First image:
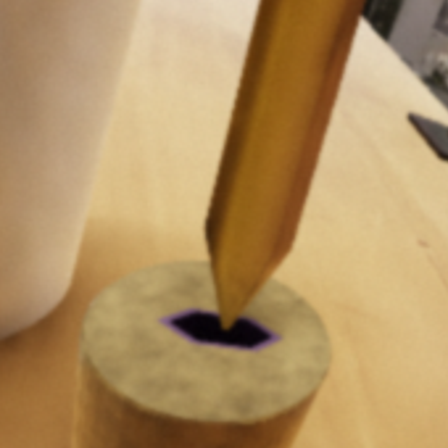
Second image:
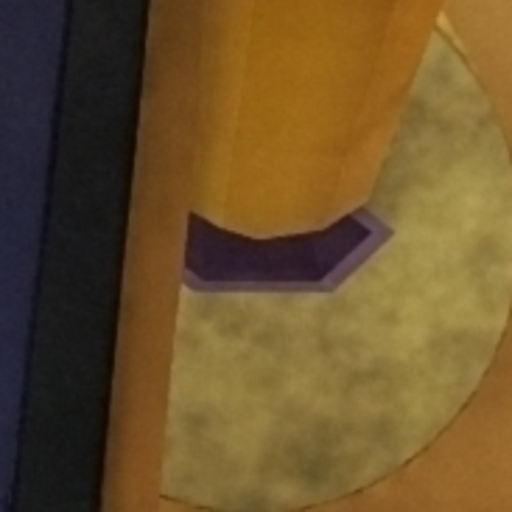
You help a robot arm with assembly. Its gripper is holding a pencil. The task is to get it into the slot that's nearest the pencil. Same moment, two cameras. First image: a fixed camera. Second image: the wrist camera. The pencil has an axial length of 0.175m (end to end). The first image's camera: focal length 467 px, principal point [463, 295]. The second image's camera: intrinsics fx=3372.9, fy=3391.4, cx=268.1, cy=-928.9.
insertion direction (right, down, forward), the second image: [-0.02, 0.15, 0.99]
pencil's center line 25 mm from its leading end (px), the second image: [272, 173]
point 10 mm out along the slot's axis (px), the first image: [237, 282]
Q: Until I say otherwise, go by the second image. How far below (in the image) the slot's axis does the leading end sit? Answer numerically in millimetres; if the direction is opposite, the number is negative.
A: 0
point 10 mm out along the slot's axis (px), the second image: [258, 262]
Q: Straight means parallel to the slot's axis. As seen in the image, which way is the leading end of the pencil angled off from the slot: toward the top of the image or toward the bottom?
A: bottom
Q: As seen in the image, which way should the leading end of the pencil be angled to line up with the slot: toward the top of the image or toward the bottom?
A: top
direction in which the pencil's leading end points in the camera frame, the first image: [-0.36, 0.90, 0.24]
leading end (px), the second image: [259, 236]
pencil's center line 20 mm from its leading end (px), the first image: [257, 209]
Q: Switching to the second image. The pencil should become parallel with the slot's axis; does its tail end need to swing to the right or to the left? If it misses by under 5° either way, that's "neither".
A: neither
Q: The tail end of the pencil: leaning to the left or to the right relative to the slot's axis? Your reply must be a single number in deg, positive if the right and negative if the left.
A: +1
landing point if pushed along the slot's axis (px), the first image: [224, 331]
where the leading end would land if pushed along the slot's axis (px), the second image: [258, 235]
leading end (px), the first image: [225, 329]
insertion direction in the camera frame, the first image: [-0.46, 0.73, 0.50]
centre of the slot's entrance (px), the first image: [223, 330]
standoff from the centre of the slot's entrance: 0 mm
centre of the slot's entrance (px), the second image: [255, 231]
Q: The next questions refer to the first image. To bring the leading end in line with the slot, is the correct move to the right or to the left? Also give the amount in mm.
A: 0 mm
